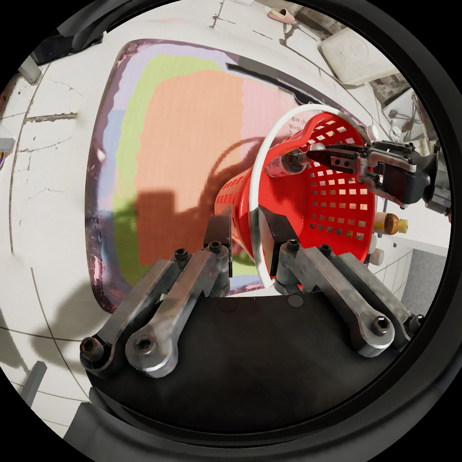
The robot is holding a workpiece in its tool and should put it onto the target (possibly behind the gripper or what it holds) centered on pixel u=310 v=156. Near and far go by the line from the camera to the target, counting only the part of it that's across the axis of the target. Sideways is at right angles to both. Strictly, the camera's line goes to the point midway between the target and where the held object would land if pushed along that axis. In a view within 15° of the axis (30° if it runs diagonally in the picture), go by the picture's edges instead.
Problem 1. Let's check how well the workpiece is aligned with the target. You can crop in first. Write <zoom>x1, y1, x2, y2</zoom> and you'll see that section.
<zoom>260, 110, 360, 210</zoom>
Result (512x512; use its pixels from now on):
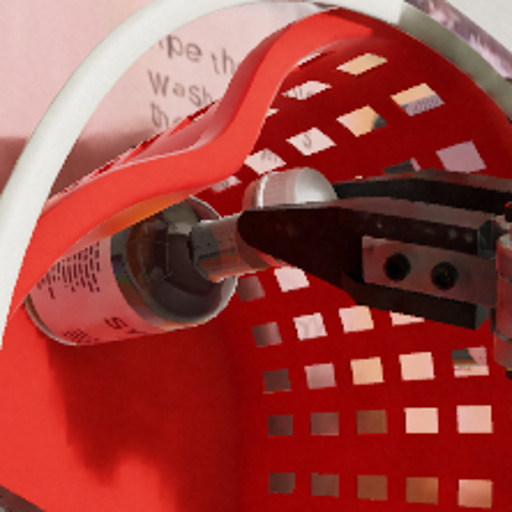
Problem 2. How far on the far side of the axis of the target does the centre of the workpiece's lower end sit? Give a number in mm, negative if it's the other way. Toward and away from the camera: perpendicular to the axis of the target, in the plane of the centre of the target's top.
+3.4
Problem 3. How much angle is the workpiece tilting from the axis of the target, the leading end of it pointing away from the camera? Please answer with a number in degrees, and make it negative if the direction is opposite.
-8
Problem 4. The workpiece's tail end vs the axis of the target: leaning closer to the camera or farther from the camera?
Farther
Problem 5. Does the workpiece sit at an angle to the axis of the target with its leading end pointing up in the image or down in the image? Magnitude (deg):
1° down
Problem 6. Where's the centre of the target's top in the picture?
(256, 240)
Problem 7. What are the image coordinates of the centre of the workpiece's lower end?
(268, 224)
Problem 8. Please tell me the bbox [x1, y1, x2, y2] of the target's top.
[234, 210, 276, 270]
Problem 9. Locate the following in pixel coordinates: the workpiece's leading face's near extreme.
(244, 229)
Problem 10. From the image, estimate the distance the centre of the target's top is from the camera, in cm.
23.2 cm
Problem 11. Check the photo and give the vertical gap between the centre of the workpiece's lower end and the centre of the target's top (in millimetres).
2.4
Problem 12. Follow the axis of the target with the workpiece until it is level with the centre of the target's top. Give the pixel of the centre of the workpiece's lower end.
(261, 225)
